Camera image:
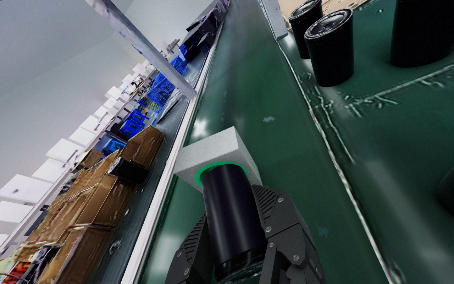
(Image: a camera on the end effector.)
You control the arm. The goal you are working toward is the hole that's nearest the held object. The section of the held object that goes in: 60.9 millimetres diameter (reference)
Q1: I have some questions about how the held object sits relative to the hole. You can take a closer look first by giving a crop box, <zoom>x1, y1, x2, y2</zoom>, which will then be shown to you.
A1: <zoom>130, 74, 340, 284</zoom>
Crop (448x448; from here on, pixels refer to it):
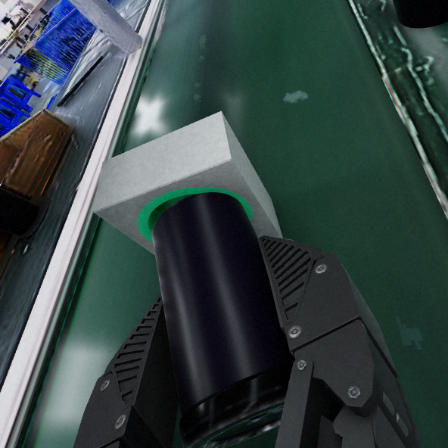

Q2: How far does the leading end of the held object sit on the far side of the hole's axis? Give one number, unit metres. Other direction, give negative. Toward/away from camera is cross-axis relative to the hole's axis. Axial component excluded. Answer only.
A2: -0.0084

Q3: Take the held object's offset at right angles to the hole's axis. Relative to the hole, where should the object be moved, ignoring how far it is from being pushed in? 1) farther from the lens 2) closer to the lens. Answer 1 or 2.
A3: 1

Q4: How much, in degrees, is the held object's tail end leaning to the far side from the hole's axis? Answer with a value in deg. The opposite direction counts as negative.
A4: -5.1

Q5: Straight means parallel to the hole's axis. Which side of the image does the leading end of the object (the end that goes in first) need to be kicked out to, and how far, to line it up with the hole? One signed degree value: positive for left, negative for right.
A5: -10.3°

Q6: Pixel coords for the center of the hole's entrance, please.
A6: [195, 222]

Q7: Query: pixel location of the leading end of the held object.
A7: [199, 225]

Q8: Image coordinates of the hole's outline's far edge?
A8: [197, 244]

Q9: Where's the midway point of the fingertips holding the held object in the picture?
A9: [223, 278]

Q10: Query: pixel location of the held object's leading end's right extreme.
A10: [244, 213]

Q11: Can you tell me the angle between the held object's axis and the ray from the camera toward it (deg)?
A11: 54.9

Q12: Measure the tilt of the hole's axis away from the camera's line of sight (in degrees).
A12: 58.7

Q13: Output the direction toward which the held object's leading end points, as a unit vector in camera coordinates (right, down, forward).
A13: [-0.27, -0.61, 0.75]

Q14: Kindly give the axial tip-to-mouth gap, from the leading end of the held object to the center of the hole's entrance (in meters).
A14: 0.0075

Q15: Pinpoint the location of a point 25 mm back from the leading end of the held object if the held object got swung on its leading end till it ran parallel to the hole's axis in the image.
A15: [202, 263]

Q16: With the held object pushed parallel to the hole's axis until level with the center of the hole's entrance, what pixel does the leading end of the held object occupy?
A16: [198, 215]
